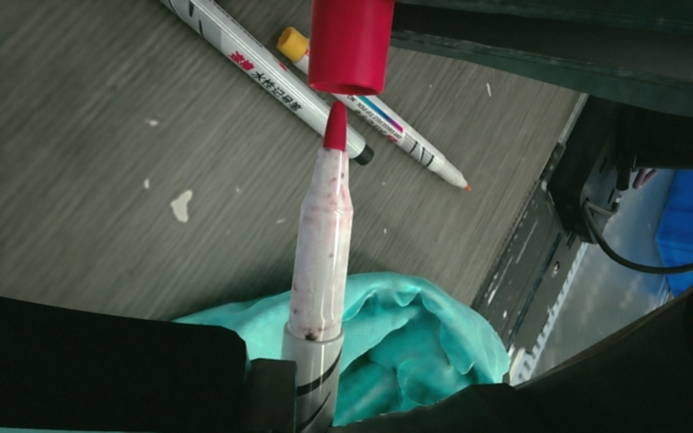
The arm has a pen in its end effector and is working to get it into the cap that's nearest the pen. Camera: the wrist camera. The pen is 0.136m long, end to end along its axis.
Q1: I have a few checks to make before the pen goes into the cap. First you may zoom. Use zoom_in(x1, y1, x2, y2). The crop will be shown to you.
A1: zoom_in(180, 70, 430, 320)
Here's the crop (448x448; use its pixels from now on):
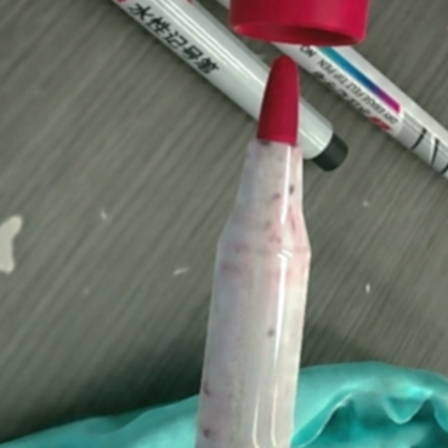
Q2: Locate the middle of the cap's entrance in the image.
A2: (296, 35)
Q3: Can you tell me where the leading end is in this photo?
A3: (285, 55)
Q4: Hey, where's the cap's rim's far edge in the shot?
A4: (295, 44)
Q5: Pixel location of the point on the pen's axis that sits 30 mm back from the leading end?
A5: (247, 399)
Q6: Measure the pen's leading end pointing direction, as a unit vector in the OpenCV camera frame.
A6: [0.12, -0.98, -0.17]
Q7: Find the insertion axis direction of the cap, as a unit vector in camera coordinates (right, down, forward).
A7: [0.10, -0.98, -0.17]
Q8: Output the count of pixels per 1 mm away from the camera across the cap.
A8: 2.0
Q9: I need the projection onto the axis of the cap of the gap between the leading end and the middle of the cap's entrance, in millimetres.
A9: 1.4 mm
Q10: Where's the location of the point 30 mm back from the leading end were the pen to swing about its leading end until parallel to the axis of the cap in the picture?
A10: (254, 399)
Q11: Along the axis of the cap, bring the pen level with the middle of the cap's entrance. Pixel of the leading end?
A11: (287, 38)
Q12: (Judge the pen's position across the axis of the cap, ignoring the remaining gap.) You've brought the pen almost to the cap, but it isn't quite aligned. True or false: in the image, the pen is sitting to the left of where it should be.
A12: True
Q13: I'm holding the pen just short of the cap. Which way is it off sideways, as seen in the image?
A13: Left.
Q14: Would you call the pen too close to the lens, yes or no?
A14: No
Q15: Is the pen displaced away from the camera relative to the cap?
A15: Yes
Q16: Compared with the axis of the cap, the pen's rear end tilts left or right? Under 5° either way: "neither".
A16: neither
